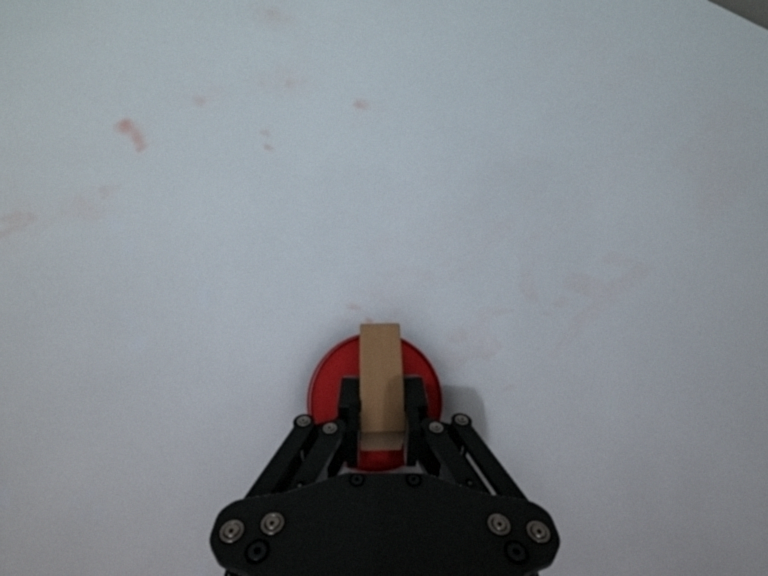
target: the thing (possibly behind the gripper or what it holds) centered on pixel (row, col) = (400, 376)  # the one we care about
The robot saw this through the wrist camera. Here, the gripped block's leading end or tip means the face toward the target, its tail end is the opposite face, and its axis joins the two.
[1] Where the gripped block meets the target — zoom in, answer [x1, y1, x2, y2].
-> [210, 290, 450, 530]
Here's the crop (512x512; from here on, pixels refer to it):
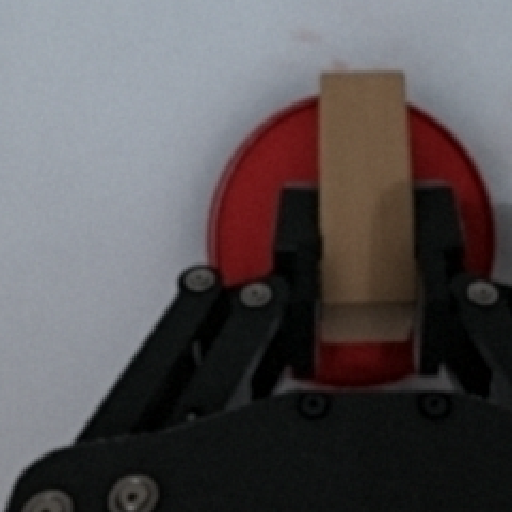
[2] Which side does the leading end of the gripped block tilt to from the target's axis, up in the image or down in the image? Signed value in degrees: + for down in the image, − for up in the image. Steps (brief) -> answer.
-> Leading end at (361, 231)
20 mm back along its center line: (364, 196)
If it were straight, that would be at (373, 230)
The difference has a component of 34.4 px up in the image
At about 5.41 px/mm, that's 34.4 / 5.41 = 6.4 mm
Its tail end leans asin(6.4 / 20) = 19° that way, so its leading end points down in the image
So: 19
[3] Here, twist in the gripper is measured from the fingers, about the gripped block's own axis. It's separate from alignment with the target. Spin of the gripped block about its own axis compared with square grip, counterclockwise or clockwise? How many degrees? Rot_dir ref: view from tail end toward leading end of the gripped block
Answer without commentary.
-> counterclockwise, 1°
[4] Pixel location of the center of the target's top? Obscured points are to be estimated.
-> (355, 234)
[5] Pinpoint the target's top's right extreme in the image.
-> (497, 235)
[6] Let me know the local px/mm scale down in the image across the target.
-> 4.7
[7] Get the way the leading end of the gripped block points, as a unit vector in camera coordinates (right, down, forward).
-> [-0.03, 0.55, 0.83]
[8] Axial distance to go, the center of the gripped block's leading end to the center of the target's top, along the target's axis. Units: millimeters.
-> Can't tell exactly when looking along the axis: roughly 0 to 21 mm. A look from the side would help.
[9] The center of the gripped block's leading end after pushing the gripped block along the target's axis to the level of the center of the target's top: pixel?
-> (356, 231)
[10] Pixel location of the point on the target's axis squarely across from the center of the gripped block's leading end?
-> (360, 234)
